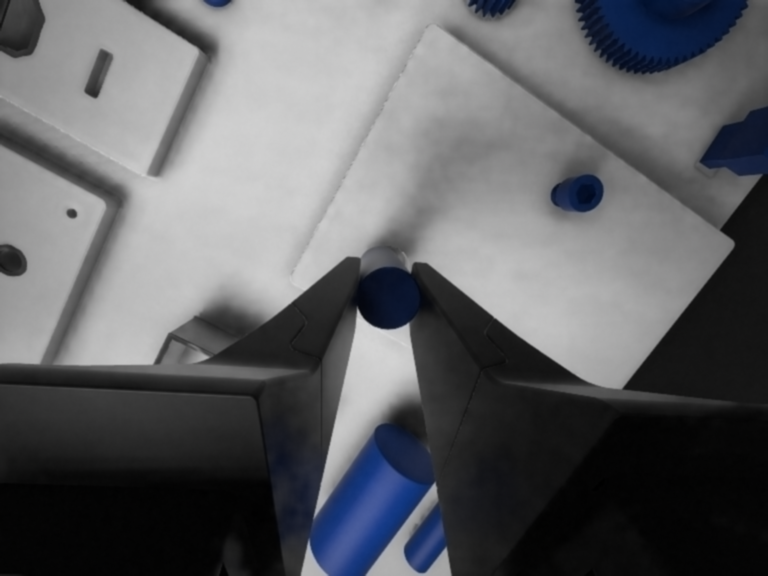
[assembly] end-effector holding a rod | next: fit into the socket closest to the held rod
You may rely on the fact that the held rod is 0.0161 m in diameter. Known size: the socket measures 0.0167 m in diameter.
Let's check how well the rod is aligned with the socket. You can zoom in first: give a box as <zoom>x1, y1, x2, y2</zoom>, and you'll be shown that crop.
<zoom>330, 220, 430, 320</zoom>
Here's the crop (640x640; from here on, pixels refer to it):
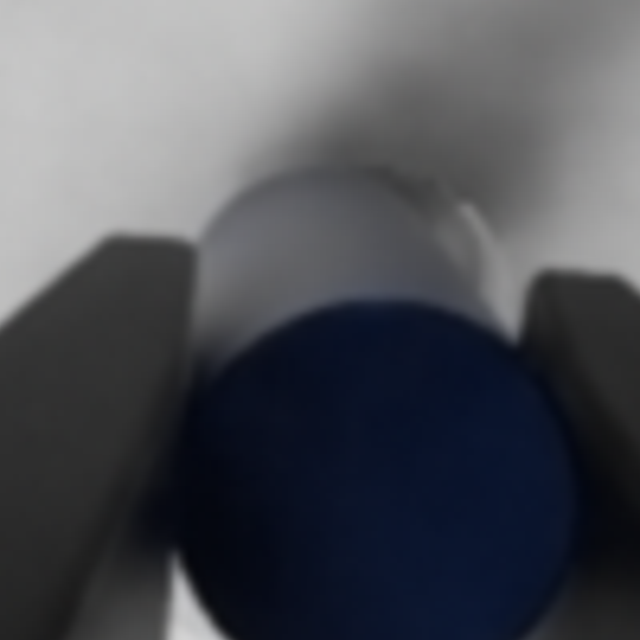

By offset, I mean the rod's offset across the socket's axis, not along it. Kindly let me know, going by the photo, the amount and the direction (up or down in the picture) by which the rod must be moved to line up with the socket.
Down, 1 mm

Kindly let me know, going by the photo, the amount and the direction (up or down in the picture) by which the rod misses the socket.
Up, 1 mm

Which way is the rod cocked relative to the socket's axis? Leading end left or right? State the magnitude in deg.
1 degree left

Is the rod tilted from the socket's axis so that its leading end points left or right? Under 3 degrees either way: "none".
none
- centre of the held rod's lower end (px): (316, 300)
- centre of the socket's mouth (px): (371, 306)
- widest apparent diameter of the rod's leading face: 267 px
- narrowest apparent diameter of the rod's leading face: 261 px
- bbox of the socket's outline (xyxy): [235, 170, 506, 439]
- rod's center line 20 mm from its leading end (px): (335, 363)
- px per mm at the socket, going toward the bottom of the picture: 16.0
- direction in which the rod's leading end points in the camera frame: [-0.06, -0.22, 0.97]
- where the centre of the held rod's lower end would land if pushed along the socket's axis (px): (314, 293)
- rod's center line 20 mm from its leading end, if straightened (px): (330, 364)
